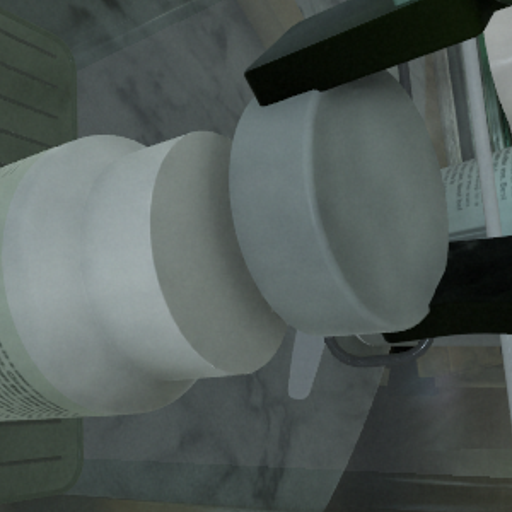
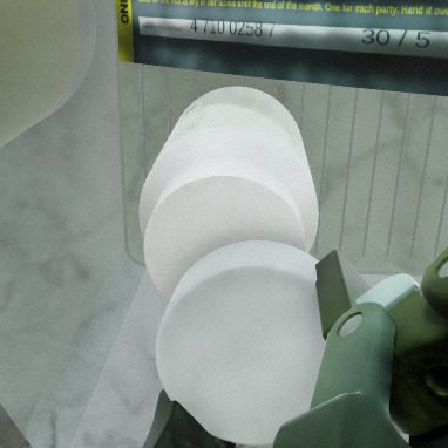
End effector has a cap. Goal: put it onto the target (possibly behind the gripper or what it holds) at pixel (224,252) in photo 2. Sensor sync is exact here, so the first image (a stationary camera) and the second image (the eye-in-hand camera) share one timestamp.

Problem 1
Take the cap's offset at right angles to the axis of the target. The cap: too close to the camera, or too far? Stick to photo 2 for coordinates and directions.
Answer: Too far

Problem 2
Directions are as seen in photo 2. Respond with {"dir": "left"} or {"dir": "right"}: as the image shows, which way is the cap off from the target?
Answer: {"dir": "right"}

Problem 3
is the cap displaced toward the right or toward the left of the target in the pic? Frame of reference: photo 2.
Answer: toward the right

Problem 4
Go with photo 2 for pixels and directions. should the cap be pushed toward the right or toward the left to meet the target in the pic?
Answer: toward the left

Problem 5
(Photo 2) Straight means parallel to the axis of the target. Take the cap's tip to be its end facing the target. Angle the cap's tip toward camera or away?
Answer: toward

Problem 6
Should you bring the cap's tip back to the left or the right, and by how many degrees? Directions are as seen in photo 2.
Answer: The left, 2°

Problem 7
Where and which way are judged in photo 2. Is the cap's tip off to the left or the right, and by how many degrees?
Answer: The right, 2°
